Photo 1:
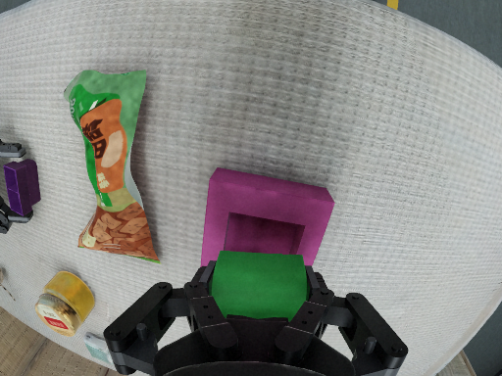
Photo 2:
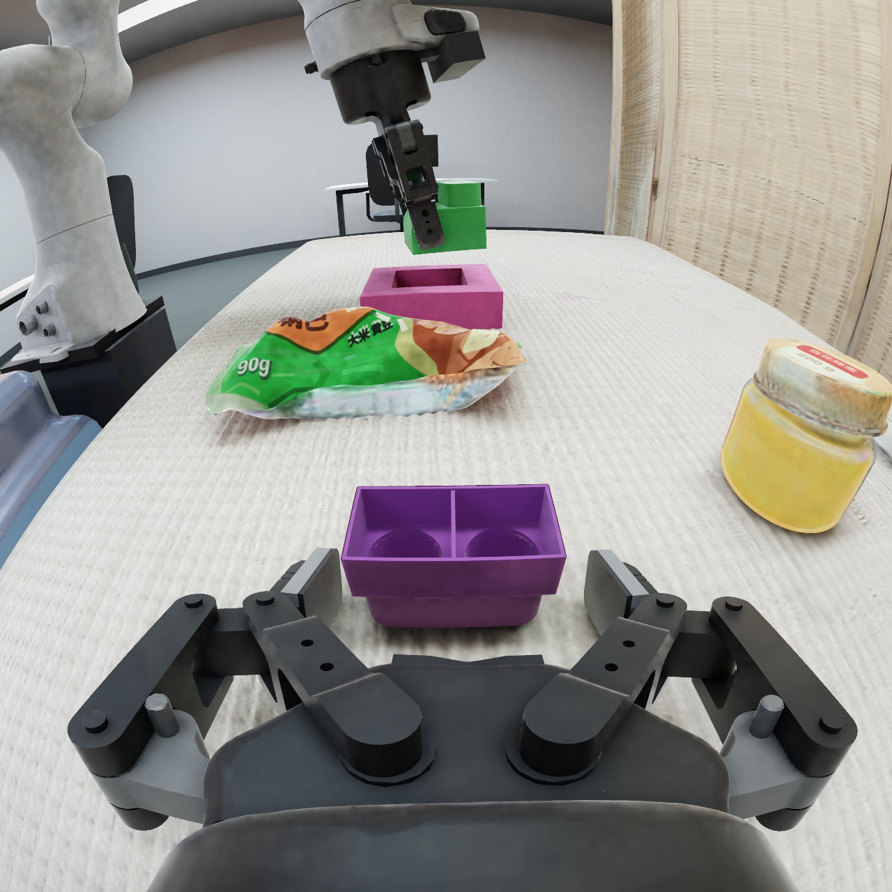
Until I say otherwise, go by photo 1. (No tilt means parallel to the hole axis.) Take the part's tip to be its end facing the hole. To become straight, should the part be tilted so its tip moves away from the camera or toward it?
It should be tilted so its tip moves toward the camera.

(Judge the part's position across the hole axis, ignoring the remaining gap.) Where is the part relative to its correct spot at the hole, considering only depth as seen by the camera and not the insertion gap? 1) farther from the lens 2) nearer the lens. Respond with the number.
1

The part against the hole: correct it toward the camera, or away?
toward the camera

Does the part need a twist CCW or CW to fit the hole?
It needs an 8° twist CW.

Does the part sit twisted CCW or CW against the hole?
It sits twisted 8° CCW.

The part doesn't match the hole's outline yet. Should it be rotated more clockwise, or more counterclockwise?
It should be rotated more clockwise.
